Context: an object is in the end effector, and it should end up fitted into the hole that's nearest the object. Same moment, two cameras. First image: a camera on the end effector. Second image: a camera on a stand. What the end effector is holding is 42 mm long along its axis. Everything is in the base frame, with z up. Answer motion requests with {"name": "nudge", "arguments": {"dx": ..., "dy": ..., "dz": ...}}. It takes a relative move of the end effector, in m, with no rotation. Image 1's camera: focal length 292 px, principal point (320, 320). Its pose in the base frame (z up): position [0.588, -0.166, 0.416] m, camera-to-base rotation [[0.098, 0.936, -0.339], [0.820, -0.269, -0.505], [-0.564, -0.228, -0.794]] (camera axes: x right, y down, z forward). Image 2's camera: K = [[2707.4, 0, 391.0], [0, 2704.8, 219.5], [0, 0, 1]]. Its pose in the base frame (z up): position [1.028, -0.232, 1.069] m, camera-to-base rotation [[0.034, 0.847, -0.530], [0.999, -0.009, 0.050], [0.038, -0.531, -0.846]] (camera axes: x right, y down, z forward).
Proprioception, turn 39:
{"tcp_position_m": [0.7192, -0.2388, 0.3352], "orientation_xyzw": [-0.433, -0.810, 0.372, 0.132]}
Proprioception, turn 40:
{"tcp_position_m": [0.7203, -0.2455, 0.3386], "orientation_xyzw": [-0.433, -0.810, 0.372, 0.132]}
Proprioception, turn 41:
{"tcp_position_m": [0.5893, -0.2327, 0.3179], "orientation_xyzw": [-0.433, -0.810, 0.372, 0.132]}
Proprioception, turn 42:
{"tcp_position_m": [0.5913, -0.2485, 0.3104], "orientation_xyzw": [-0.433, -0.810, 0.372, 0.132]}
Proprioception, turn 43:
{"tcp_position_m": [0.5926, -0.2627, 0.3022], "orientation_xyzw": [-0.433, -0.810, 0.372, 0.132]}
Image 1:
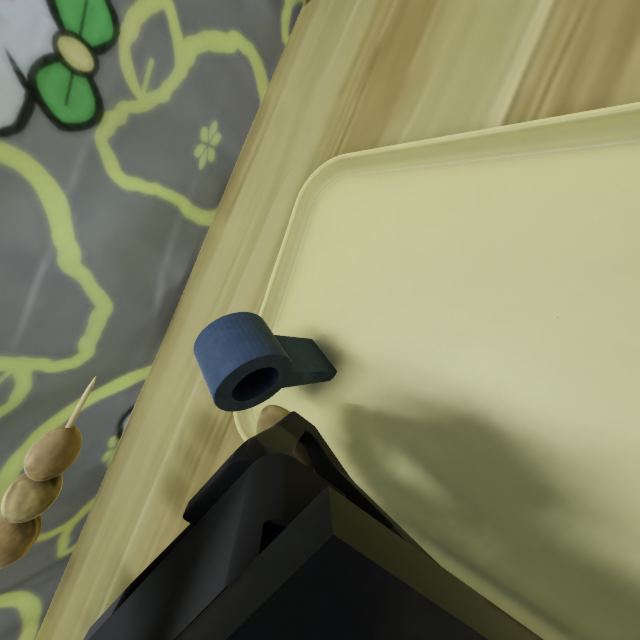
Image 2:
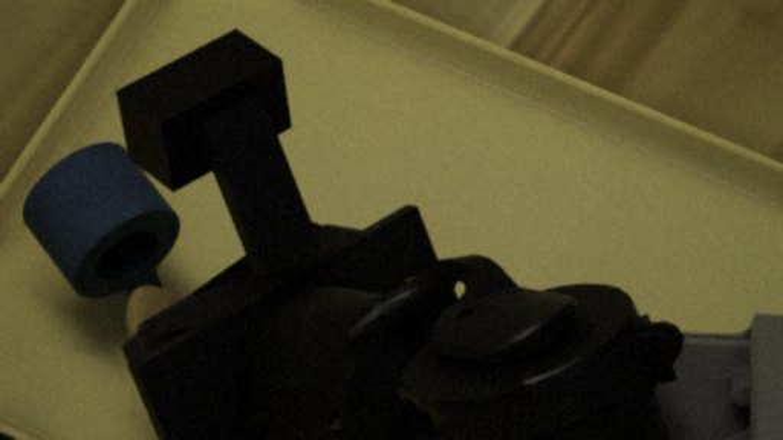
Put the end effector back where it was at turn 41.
{"name": "nudge", "arguments": {"dx": -0.0033, "dy": 0.0300, "dz": 0.0157}}
